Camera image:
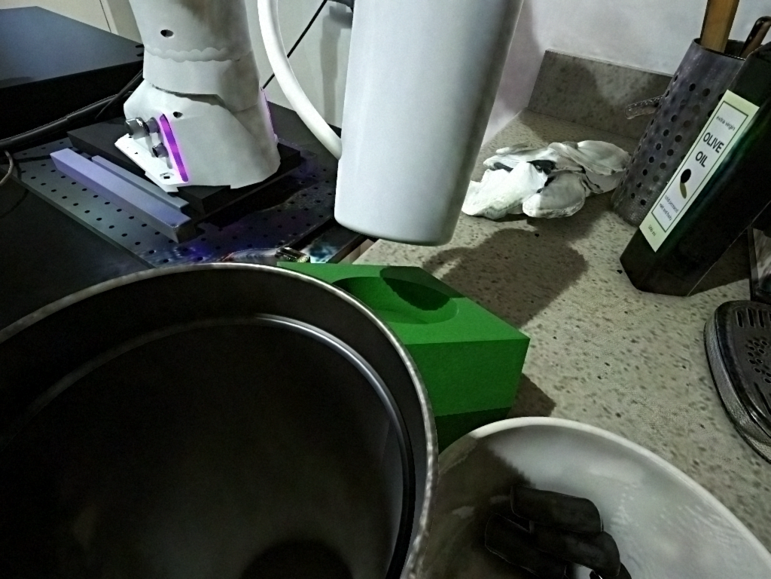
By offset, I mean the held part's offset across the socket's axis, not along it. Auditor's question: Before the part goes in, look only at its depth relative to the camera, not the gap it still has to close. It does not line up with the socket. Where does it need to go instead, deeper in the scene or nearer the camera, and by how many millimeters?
Nearer the camera, 11.9 mm
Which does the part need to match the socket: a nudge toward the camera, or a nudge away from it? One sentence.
It needs a nudge toward the camera.
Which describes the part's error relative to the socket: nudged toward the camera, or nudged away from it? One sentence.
It's nudged away from the camera.
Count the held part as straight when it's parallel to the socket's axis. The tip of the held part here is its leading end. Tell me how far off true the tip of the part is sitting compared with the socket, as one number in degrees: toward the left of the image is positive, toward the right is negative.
3°
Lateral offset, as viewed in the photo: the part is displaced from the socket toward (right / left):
Left
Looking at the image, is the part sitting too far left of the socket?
Yes
